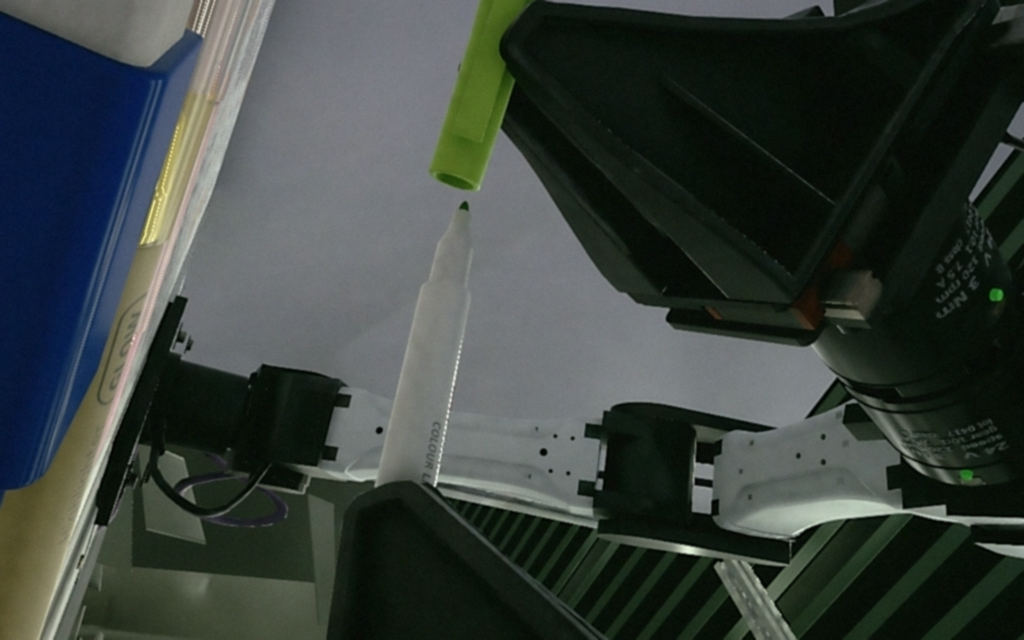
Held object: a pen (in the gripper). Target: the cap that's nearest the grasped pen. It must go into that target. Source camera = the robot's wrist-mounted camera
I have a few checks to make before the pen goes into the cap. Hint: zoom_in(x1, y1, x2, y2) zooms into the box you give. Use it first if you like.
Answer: zoom_in(400, 140, 570, 310)
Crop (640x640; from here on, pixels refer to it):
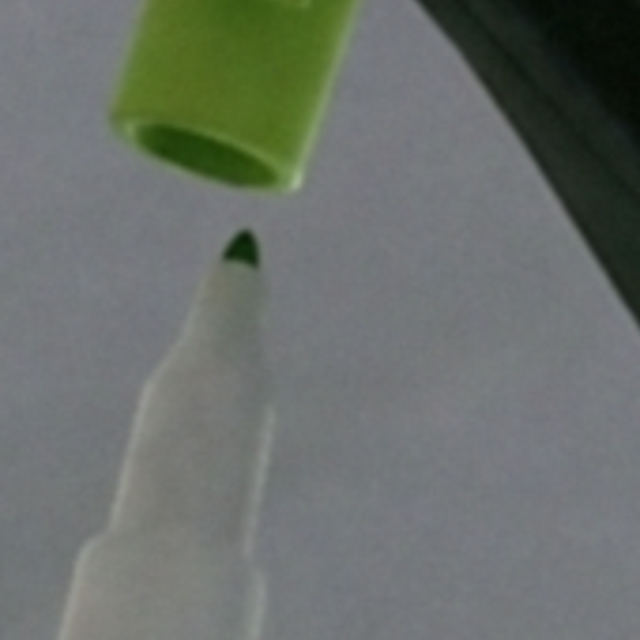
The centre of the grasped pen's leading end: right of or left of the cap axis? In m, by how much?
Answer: right, 0.004 m
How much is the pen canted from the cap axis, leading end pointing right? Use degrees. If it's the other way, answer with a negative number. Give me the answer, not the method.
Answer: -4.2
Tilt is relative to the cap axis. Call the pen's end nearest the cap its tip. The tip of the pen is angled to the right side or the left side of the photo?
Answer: It is angled to the left side.
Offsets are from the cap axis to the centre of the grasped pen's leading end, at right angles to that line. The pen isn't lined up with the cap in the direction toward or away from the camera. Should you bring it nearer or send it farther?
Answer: Nearer
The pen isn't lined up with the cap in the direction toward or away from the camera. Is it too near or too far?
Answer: Too far
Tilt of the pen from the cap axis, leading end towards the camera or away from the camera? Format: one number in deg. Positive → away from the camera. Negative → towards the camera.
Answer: +26.3
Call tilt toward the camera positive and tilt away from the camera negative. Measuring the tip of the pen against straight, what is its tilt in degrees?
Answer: -26.3°
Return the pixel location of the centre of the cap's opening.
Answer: [203, 153]
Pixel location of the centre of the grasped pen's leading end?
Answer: [247, 230]
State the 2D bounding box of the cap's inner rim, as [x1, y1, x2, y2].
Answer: [129, 123, 276, 183]
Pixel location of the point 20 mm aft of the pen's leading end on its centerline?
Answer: [186, 520]
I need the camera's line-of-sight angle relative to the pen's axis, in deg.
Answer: 52.0 degrees
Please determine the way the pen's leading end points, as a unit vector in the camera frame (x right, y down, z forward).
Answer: [0.13, -0.86, 0.49]
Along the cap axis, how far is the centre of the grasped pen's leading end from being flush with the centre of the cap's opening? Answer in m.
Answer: 0.002 m
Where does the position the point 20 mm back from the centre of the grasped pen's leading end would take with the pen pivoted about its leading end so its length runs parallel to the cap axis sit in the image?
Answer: [142, 561]
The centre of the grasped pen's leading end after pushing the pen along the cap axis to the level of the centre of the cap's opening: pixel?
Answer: [257, 199]
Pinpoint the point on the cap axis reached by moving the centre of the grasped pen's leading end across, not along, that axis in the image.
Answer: [193, 186]
